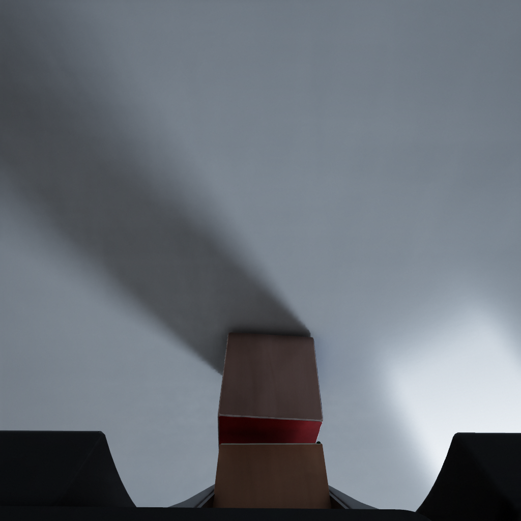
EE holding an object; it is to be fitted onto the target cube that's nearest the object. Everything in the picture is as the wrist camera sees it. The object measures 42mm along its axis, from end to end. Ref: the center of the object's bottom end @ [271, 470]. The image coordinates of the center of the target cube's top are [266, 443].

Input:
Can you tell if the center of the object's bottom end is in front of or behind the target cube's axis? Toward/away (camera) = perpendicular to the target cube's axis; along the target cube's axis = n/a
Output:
behind
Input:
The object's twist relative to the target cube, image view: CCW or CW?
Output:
CCW
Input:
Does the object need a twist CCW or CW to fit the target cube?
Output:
It needs a 4.8° twist CW.
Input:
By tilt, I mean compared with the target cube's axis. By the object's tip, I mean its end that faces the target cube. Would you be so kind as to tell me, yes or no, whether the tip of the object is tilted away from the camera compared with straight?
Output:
Yes
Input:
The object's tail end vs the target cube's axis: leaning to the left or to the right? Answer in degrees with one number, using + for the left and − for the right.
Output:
-0.9
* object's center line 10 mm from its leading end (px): [271, 496]
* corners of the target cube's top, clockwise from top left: [216, 415], [324, 420], [309, 468], [218, 463]
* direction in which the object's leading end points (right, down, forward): [0.01, -0.50, 0.87]
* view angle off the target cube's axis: 64.4°
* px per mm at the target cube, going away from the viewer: 1.2
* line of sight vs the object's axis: 60.1°
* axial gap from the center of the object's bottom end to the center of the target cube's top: 0.0076 m
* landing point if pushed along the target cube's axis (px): [271, 450]
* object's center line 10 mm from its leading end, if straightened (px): [271, 498]
